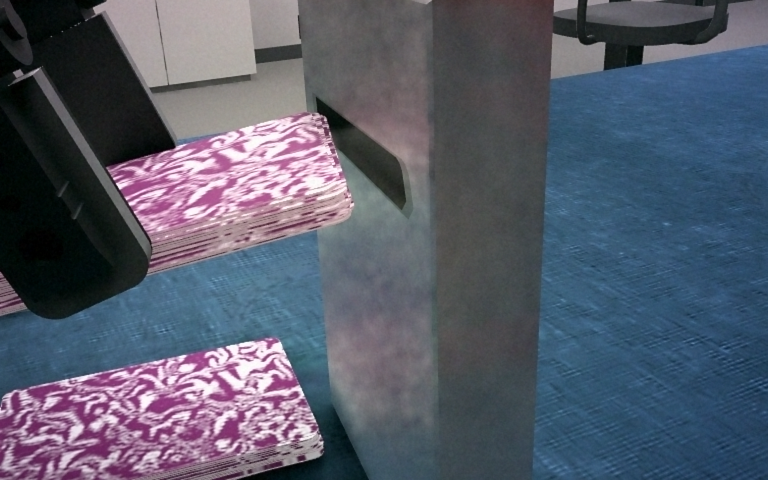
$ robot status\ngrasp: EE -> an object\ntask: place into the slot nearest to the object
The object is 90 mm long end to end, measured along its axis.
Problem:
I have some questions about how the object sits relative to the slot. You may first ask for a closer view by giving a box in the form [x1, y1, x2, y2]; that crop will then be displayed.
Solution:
[40, 0, 490, 450]
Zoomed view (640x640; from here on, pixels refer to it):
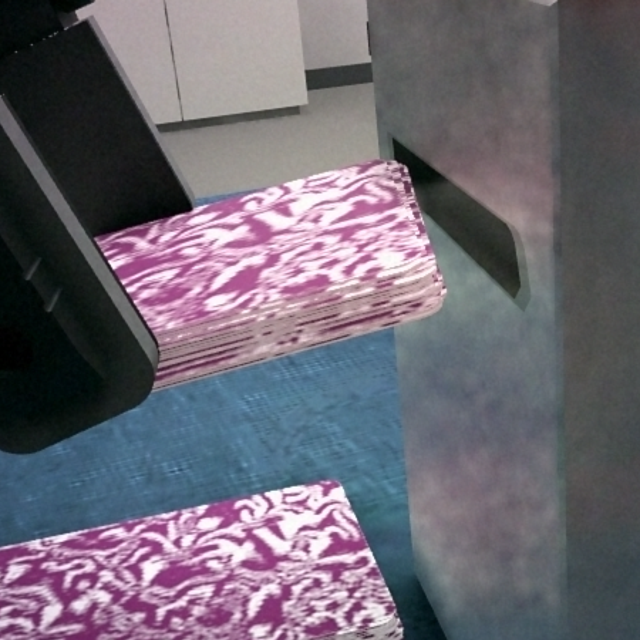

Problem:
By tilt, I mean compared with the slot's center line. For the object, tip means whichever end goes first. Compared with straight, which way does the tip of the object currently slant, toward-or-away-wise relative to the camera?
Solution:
Toward the camera

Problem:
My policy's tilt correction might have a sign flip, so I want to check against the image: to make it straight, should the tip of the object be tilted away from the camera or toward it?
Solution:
The tip should be tilted away from the camera.

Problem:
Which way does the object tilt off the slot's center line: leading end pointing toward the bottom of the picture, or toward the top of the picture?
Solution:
Up

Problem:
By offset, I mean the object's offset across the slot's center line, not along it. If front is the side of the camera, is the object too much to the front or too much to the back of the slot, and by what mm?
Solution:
Too much to the front, 3 mm.

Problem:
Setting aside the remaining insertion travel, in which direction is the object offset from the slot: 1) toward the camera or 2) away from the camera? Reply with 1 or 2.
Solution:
1
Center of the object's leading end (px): [425, 220]
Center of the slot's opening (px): [446, 204]
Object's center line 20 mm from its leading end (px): [295, 255]
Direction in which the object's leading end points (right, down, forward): [0.96, -0.26, 0.05]
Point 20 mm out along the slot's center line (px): [316, 222]
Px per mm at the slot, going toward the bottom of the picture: 6.6
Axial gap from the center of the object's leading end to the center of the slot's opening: 4 mm
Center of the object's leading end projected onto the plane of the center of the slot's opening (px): [452, 216]
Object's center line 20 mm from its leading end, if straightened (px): [292, 239]
